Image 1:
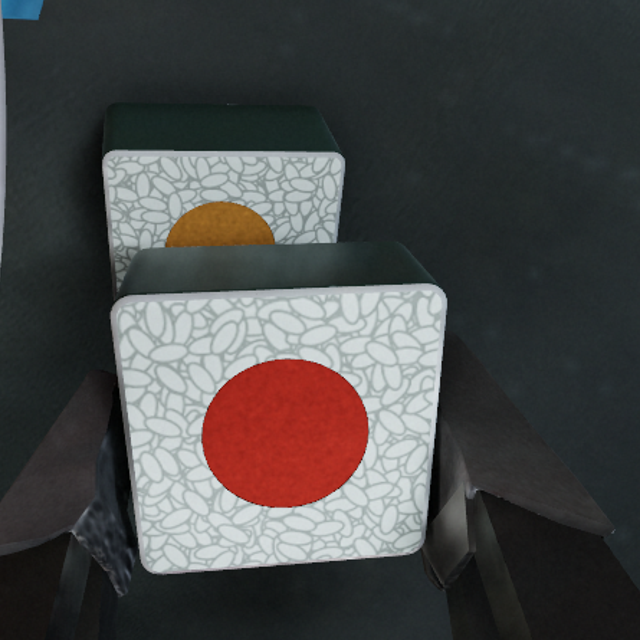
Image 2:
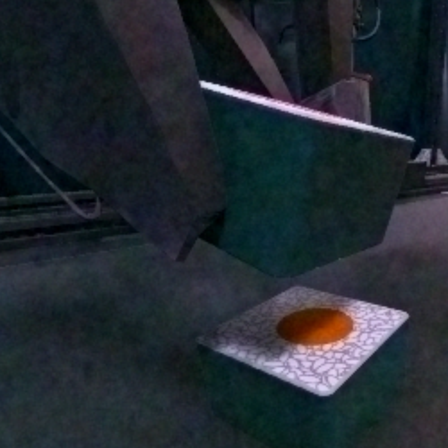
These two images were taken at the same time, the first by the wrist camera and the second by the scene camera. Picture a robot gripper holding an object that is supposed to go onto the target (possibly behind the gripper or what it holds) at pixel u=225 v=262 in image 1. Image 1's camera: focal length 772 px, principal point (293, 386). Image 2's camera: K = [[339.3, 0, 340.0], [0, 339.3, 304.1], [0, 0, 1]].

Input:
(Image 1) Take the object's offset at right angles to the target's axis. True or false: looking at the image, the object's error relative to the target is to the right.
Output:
True

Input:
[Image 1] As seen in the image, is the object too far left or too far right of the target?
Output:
Too far right

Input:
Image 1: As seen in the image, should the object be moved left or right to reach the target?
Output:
Left

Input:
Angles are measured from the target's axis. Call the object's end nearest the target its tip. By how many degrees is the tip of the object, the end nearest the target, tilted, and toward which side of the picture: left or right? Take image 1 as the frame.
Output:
3° to the right

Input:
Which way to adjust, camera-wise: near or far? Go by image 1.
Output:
Near.

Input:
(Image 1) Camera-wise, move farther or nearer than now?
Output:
Nearer

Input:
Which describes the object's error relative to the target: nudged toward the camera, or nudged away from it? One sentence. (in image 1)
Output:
It's nudged away from the camera.

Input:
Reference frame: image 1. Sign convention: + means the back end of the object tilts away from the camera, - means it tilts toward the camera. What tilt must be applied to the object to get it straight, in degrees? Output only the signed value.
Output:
+16

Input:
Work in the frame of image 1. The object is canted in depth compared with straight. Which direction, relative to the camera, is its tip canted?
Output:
Away from the camera

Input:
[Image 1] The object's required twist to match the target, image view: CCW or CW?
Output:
CW

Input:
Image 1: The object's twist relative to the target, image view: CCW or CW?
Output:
CCW

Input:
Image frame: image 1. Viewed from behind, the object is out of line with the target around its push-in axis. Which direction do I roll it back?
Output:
Clockwise
